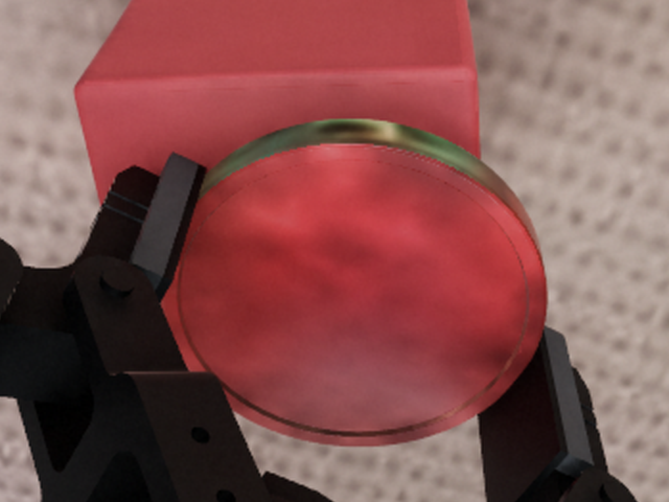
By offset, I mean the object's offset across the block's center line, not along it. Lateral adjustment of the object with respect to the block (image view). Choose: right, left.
Left
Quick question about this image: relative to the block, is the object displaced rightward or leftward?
It's displaced rightward.
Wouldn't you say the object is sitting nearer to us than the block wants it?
No
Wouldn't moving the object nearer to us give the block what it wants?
Yes
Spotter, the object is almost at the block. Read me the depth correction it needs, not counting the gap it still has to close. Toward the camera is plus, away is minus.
+4.6 mm
